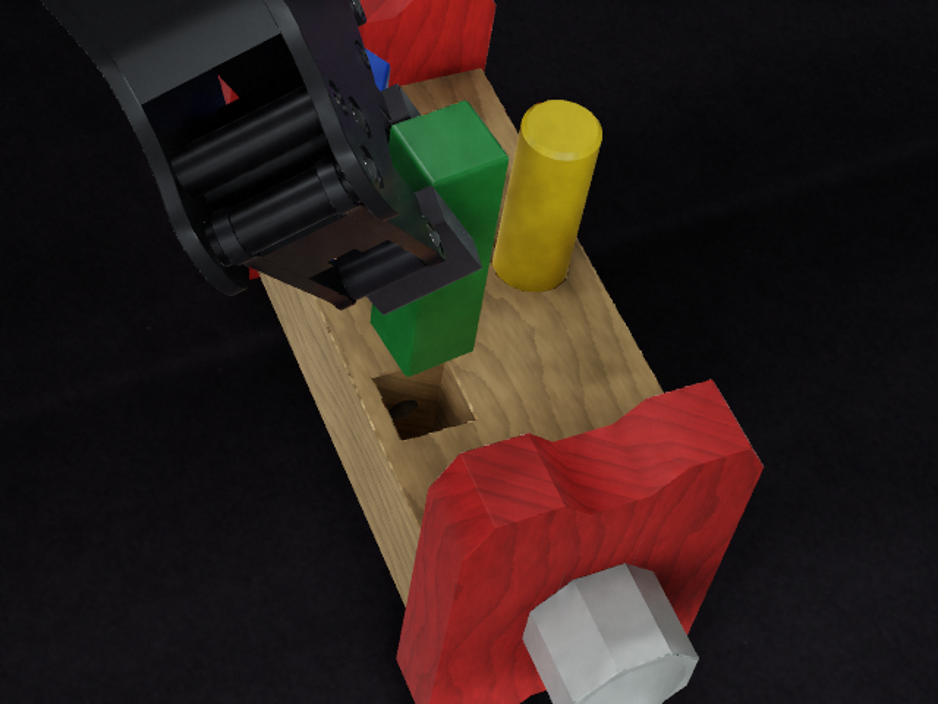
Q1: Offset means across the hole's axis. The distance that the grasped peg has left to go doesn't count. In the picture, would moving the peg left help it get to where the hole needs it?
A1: No

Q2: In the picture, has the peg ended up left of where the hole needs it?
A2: Yes

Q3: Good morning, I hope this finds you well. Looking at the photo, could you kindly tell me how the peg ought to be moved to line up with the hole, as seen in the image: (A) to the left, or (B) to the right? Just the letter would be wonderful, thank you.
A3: B

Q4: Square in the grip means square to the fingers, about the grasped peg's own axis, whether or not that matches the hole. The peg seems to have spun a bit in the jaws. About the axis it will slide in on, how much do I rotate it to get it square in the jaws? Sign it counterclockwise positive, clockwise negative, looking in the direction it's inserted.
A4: -14.5°

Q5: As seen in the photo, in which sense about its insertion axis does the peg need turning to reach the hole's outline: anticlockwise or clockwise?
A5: clockwise

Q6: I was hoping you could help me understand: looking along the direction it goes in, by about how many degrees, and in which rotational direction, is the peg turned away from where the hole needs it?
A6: 7.0° counterclockwise

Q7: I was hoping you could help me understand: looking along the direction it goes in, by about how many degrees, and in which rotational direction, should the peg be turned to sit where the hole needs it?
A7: 7.0° clockwise
